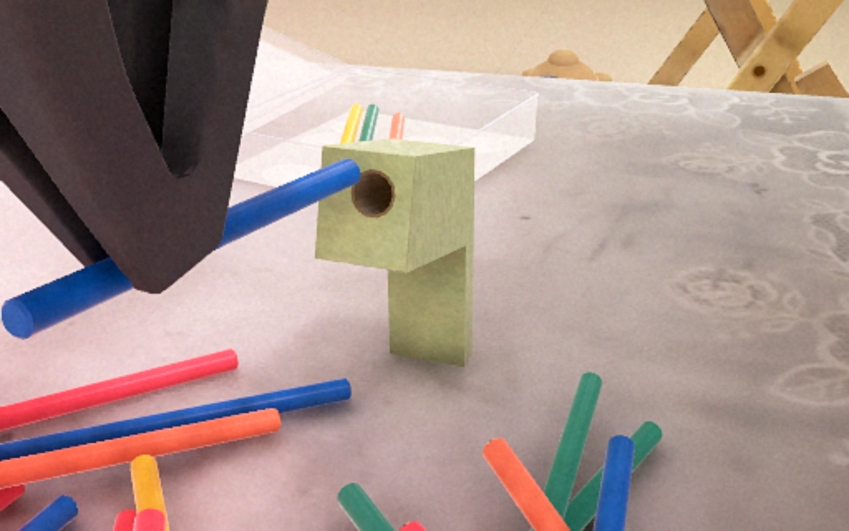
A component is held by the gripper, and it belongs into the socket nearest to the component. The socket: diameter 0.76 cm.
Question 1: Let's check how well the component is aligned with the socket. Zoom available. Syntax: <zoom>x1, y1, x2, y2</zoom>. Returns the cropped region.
<zoom>250, 60, 440, 250</zoom>
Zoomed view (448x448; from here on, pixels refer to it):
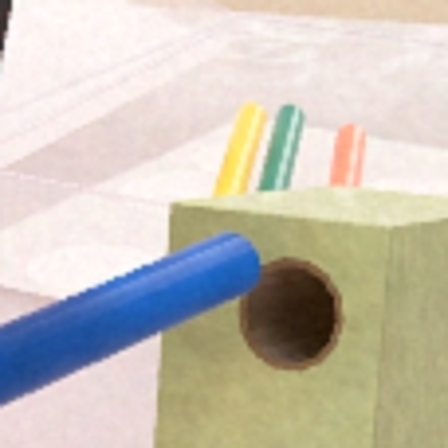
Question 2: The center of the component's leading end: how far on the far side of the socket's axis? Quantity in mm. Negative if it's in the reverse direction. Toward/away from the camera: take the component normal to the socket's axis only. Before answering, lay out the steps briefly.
Leading end at (235, 262), socket at (290, 314)
Gap along the axis ≈ 6.4 mm
Pushed straight in, it lands at (268, 257)
Its miss has a component of 11.1 px to the far side
Scale that way ≈ 12.14 px/mm
Offset = 11.1 / 12.14 = 0.9 mm
Answer: 0.9
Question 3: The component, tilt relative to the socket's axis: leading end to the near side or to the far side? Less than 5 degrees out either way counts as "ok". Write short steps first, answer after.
If it were straight, the component would be seen about 23° from end-on
It's seen about 33° from end-on
Its rear end leans 33 - 23 = 10° to the far side, so its leading end points to the near side
Answer: near side
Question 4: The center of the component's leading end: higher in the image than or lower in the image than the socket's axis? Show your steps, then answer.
Leading end at (235, 262), socket at (290, 314)
Gap along the axis ≈ 6.4 mm
Pushed straight in, it lands at (268, 257)
Its miss has a component of 60.5 px toward the top of the picture
Scale that way ≈ 13.07 px/mm
Offset = 60.5 / 13.07 = 4.6 mm
Answer: higher
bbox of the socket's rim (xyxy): [244, 265, 336, 363]
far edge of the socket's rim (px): (245, 323)
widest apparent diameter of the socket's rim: 99 px
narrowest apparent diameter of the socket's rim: 89 px
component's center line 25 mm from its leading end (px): (43, 347)
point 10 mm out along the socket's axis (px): (239, 326)
